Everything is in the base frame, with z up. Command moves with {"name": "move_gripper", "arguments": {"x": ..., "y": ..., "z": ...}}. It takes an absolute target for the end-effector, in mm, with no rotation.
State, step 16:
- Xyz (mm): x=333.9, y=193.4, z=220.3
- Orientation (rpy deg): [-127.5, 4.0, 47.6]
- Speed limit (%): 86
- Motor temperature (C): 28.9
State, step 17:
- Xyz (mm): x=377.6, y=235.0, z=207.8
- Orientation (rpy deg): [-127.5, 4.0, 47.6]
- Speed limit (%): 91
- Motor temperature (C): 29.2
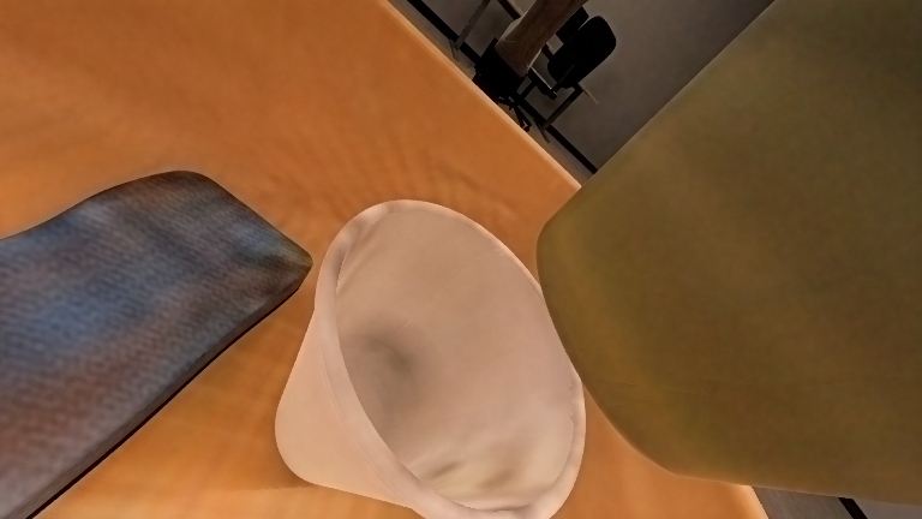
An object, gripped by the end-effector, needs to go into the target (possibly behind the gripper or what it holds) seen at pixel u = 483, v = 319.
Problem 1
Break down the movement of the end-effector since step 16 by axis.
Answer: x=43.7, y=41.6, z=-12.5
